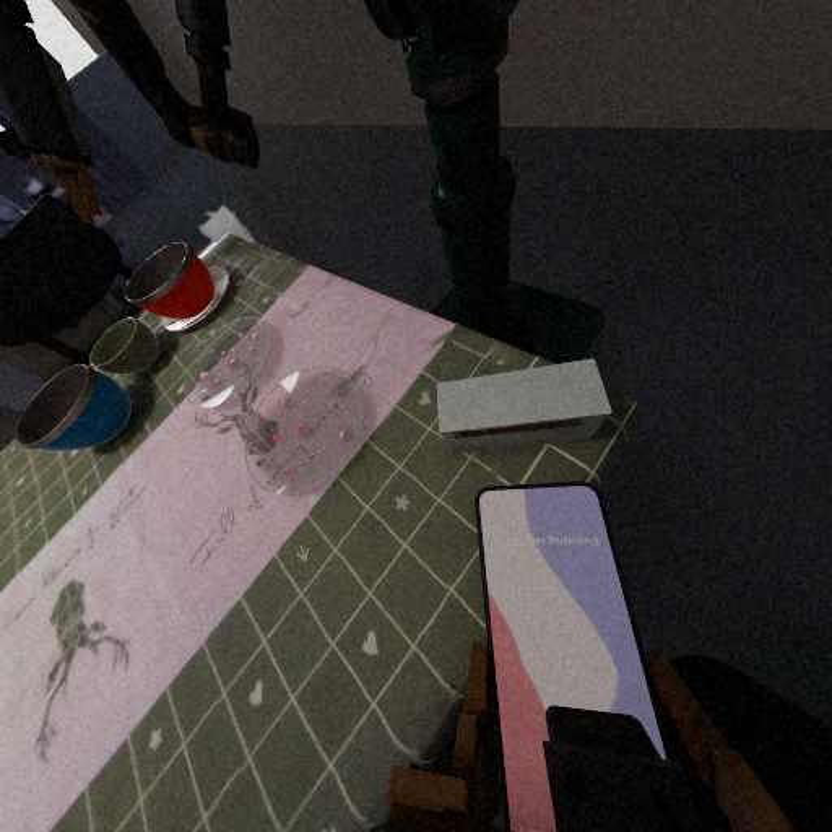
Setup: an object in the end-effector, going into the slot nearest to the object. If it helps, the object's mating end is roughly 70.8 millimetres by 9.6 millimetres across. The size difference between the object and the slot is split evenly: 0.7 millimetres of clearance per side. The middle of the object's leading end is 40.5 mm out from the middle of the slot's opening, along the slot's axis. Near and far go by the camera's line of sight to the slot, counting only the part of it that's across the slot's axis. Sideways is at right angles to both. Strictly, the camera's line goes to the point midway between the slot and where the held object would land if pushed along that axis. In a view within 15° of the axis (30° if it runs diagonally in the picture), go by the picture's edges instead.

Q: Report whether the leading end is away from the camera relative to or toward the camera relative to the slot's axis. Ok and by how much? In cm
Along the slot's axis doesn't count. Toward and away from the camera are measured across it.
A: Unclear from this view: probably between 1.80 cm toward and 0.40 cm toward. A closer look or another angle would help.

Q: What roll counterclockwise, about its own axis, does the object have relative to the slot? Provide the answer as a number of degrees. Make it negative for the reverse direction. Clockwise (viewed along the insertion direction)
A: 1.4

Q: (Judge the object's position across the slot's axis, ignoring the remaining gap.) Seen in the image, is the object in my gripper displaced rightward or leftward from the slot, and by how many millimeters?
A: Rightward, 5.2 mm

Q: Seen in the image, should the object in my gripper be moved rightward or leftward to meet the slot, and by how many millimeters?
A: Leftward, 5.2 mm
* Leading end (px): x=531, y=484
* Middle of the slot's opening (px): x=513, y=429
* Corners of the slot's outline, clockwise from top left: x=462, y=432, x=571, y=420, x=568, y=426, x=464, y=437
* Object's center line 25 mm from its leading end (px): x=539, y=528
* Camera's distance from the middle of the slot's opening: 20.9 cm
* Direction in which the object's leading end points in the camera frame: [-0.01, -0.92, 0.40]
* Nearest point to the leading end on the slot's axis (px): x=523, y=487
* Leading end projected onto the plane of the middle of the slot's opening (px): x=521, y=423
